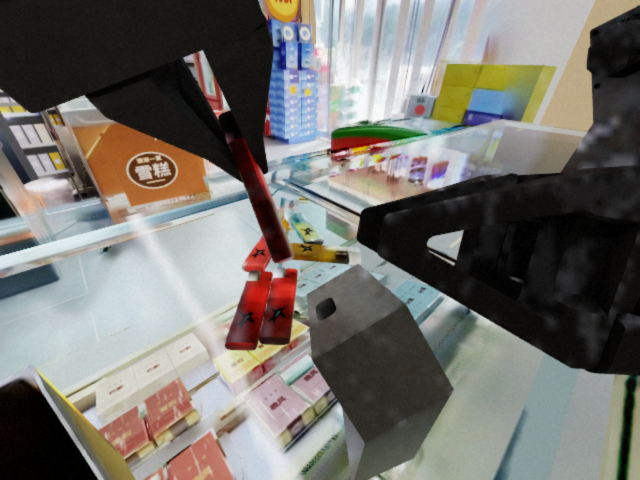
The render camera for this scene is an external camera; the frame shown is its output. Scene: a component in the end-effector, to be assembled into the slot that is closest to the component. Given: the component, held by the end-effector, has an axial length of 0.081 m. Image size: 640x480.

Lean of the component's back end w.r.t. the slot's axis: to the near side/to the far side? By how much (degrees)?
11 degrees to the far side
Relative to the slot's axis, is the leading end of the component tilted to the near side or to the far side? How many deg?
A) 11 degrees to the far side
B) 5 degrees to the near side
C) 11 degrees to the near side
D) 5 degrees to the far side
C
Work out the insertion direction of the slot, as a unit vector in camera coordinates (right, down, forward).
[0.50, 0.85, 0.12]
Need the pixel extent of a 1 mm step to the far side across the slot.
0.7
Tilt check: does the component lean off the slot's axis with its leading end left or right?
left
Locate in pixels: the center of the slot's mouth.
x=325, y=308
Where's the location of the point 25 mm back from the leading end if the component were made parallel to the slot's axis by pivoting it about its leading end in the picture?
x=259, y=219
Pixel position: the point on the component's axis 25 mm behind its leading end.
x=268, y=216
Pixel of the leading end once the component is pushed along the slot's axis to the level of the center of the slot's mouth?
x=315, y=310
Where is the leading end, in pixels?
x=285, y=261
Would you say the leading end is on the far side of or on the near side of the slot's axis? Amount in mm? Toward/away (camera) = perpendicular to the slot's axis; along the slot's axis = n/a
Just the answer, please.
5.4 mm to the far side
